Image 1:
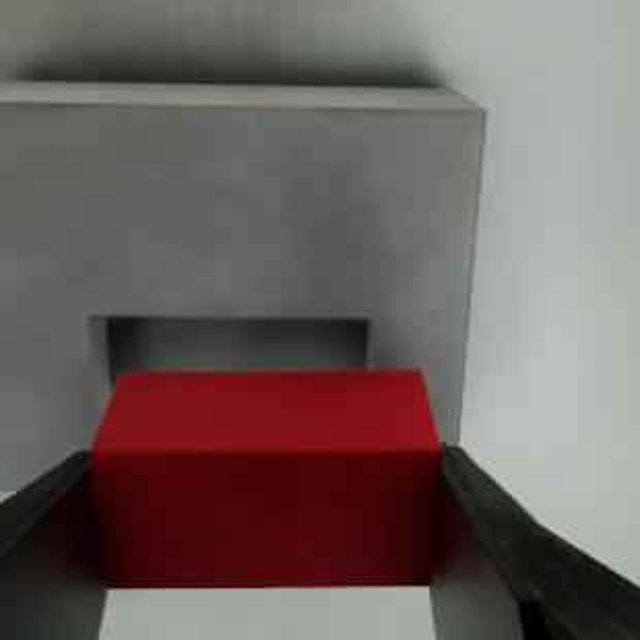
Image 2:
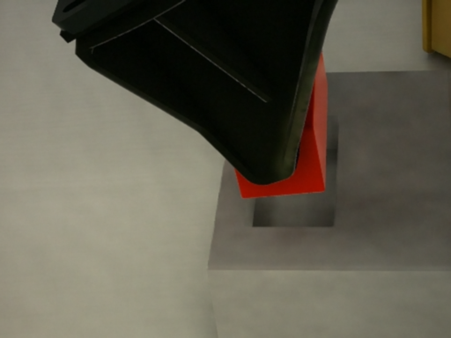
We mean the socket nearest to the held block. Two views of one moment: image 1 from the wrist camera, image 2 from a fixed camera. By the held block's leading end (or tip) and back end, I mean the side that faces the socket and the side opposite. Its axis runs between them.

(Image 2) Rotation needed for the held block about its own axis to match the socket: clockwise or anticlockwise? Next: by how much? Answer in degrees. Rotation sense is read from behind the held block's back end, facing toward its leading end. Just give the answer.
Clockwise, 1 degree
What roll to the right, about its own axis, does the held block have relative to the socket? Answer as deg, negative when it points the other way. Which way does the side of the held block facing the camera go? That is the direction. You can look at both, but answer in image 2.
1
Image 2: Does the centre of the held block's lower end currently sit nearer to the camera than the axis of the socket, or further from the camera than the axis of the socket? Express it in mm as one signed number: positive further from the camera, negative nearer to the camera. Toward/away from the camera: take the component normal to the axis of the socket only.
-8.2
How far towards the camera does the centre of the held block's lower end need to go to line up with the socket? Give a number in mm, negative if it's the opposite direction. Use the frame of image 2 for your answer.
-8.2
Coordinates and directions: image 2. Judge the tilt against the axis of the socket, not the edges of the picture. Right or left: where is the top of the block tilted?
left
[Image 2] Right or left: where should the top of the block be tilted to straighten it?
right
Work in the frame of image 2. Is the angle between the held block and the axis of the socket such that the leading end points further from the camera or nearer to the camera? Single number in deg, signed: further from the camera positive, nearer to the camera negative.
-1
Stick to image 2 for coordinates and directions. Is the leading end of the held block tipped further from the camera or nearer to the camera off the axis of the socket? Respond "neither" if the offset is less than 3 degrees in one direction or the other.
neither
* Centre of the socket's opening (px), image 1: x=232, y=386
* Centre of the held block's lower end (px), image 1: x=273, y=433
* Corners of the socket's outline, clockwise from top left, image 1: x=87, y=315, x=375, y=319, x=369, y=453, x=97, y=450
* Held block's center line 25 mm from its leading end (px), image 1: x=267, y=522
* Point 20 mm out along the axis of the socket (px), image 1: x=224, y=432
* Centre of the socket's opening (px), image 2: x=293, y=168
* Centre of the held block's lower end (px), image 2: x=286, y=140
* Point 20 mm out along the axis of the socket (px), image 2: x=289, y=121
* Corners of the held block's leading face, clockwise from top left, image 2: x=252, y=93, x=328, y=85, x=325, y=192, x=241, y=200
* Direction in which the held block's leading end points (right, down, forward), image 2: [0.19, 0.73, 0.65]
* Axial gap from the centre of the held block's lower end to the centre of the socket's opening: 19.4 mm
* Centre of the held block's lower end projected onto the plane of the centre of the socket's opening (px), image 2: x=291, y=186
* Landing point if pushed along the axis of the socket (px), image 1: x=276, y=388
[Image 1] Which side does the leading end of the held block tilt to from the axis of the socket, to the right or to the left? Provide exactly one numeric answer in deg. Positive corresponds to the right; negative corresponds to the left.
-1
